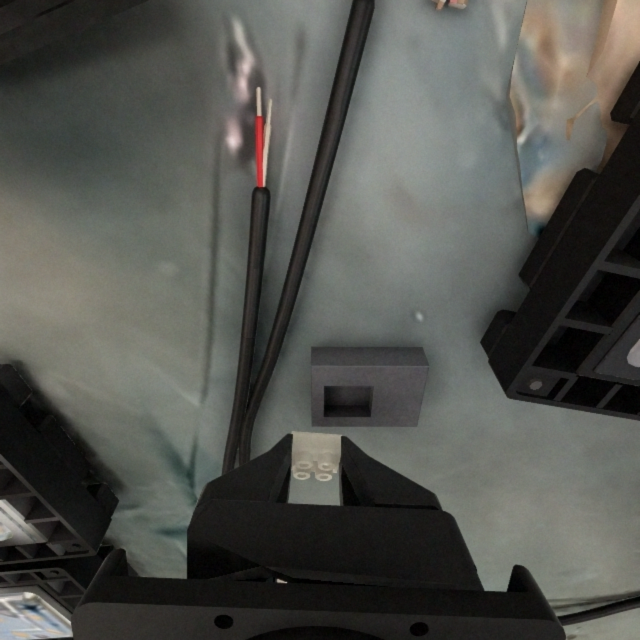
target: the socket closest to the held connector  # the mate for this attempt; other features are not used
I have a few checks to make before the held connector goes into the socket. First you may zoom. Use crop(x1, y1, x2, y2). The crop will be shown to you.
crop(180, 310, 400, 530)
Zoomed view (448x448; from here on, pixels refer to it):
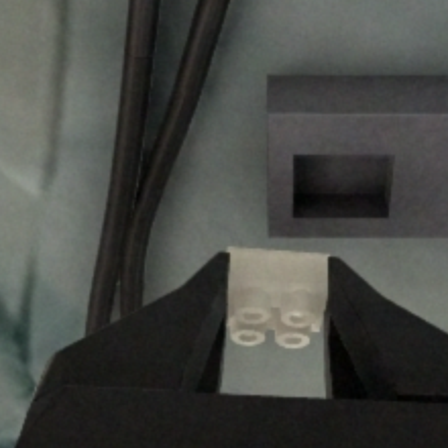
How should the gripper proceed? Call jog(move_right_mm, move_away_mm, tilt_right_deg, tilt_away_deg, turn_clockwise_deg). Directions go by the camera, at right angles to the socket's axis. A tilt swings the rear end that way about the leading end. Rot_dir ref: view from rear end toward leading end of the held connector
jog(17.3, -7.7, 1, -10, -7)
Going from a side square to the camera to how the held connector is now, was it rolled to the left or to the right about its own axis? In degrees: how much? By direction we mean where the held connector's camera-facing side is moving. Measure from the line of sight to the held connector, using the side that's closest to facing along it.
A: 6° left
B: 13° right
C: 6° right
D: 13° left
C
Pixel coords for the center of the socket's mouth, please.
[342, 187]
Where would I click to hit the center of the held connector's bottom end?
[274, 269]
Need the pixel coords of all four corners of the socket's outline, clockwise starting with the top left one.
[293, 154], [395, 155], [388, 218], [292, 218]
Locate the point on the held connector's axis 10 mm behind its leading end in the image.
[273, 309]
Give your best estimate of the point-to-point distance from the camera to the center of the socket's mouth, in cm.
20.6 cm
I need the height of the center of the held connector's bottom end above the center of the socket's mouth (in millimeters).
19 mm
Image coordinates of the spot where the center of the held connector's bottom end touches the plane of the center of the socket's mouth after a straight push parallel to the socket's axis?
[275, 210]
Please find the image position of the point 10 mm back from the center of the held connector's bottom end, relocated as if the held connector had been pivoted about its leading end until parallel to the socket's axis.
[273, 305]
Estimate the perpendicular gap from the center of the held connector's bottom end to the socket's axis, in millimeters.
19 mm
